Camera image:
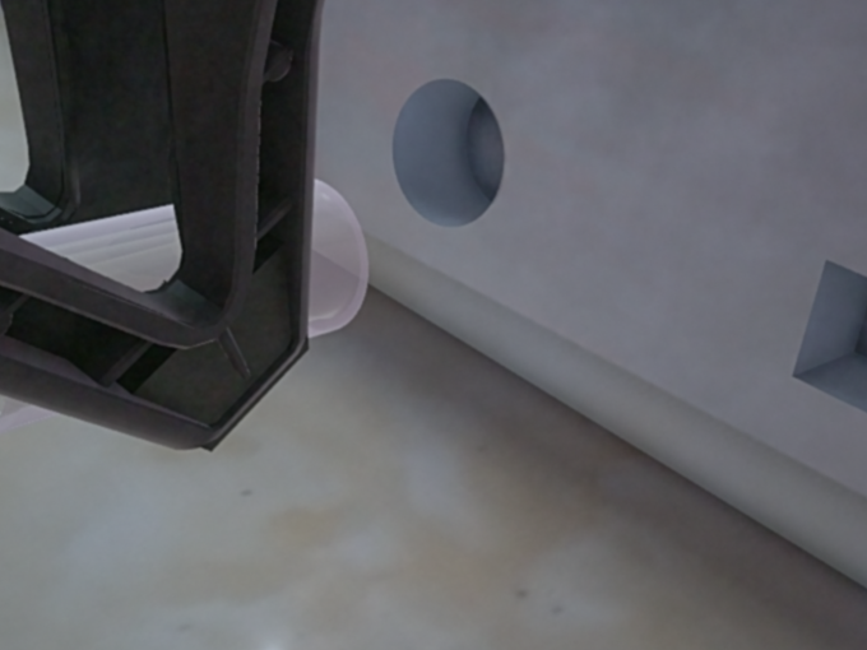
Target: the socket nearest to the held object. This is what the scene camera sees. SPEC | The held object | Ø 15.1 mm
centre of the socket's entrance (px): [446, 153]
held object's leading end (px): [314, 254]
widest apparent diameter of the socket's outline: 148 px
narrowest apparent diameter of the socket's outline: 111 px
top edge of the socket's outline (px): [436, 79]
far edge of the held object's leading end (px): [265, 259]
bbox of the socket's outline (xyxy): [392, 78, 504, 227]
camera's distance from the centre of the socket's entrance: 15.8 cm
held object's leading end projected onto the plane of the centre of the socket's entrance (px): [481, 226]

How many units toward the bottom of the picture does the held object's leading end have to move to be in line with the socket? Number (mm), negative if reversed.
-9

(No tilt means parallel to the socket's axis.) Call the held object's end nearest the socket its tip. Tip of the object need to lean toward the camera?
No

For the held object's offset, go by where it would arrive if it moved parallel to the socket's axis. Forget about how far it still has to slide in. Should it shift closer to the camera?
No

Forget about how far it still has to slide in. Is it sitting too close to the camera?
Yes

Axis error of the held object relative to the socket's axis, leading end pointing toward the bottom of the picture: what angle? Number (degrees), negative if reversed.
-3.8
